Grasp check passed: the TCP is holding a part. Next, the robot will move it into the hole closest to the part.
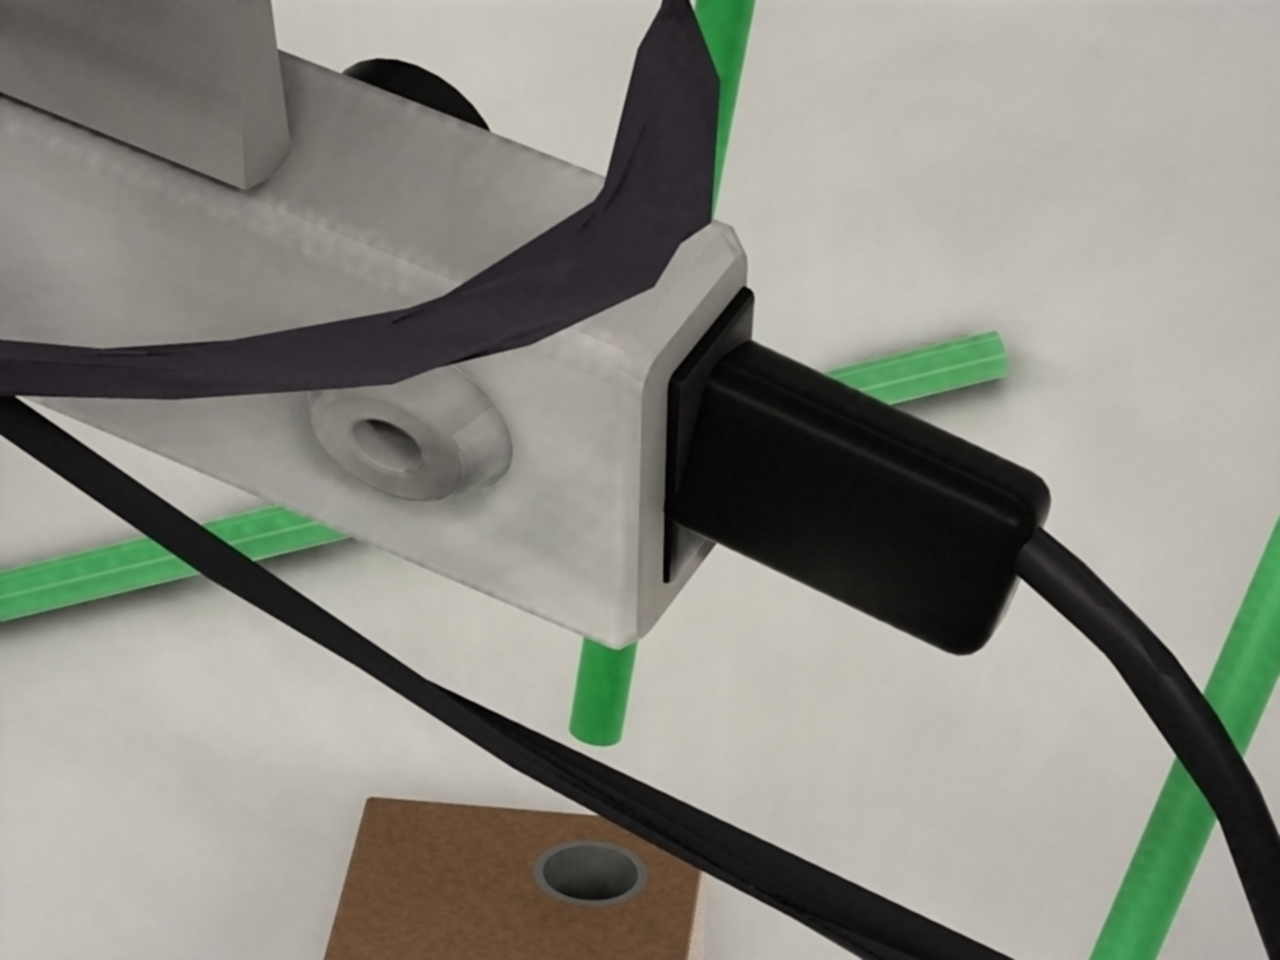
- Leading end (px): (595, 731)
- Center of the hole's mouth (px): (590, 872)
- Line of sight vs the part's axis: 58 degrees
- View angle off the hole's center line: 55 degrees
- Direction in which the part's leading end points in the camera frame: [-0.16, 0.86, 0.48]
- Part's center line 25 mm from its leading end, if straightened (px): (599, 577)
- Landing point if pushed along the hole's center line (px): (591, 863)
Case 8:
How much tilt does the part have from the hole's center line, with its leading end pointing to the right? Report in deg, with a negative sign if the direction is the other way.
-8
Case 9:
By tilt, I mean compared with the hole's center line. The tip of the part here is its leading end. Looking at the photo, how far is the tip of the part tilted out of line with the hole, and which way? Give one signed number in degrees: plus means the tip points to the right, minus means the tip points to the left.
-8°
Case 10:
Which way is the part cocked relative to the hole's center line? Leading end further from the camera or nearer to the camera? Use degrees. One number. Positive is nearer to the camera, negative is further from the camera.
+1
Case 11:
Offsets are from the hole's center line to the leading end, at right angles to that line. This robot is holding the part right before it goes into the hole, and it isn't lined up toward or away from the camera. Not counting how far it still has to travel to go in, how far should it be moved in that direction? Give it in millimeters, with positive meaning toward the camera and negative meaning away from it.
+2.3 mm
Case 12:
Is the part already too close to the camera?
No
